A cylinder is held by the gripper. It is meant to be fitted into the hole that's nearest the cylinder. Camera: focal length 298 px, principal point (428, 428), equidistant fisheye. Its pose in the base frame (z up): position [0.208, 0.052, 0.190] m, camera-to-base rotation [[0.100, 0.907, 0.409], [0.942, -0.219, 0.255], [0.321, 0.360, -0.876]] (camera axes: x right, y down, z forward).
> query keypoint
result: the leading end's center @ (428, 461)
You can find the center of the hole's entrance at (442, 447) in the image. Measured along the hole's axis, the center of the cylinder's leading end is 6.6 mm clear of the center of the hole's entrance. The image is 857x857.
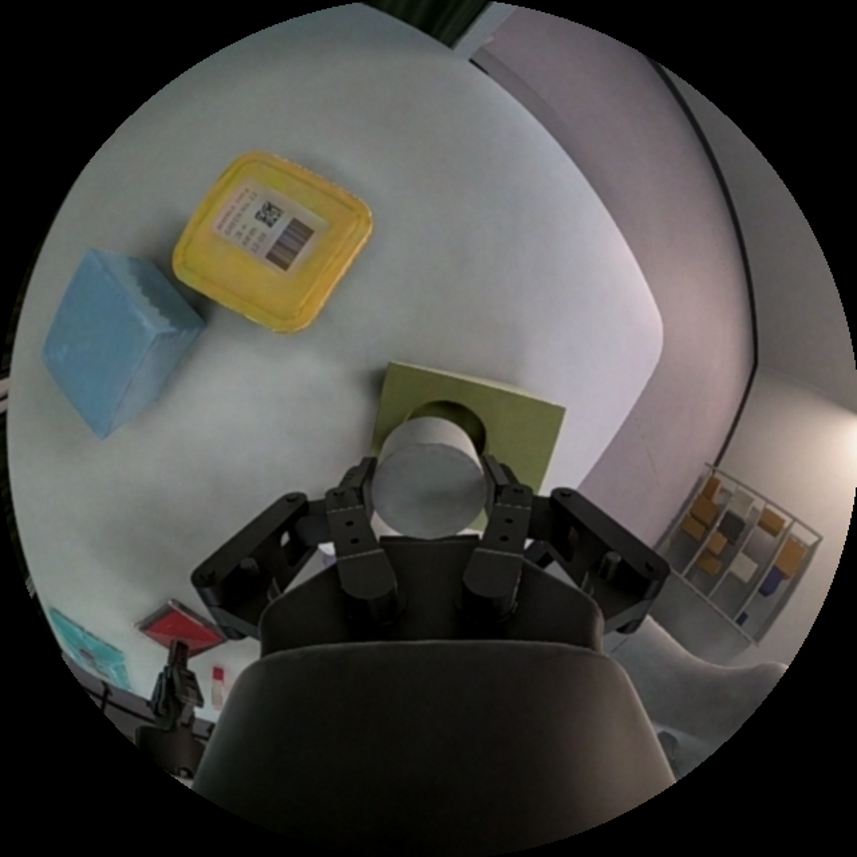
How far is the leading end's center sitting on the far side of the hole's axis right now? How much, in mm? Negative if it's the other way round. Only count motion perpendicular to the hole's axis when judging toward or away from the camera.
+9

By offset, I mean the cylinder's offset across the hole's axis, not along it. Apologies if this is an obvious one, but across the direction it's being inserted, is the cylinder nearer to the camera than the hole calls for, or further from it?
further

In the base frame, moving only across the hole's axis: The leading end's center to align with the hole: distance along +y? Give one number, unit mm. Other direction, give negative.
+8

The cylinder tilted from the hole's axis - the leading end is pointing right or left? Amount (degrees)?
Left, 8 degrees

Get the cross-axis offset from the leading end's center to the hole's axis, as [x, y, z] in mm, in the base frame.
[-6.2, 8.2, 1.9]

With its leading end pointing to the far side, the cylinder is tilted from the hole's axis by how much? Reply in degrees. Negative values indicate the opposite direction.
-6

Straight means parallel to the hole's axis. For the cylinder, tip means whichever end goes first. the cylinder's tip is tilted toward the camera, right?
yes

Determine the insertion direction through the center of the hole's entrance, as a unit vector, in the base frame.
[0.23, 0.39, -0.89]

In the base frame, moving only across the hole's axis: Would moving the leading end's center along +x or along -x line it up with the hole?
-x

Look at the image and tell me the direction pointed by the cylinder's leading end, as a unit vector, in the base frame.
[0.08, 0.30, -0.95]
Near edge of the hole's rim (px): (455, 402)
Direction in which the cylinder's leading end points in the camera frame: [-0.02, -0.33, 0.94]
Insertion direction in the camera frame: [0.10, -0.19, 0.98]
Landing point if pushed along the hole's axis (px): (429, 458)
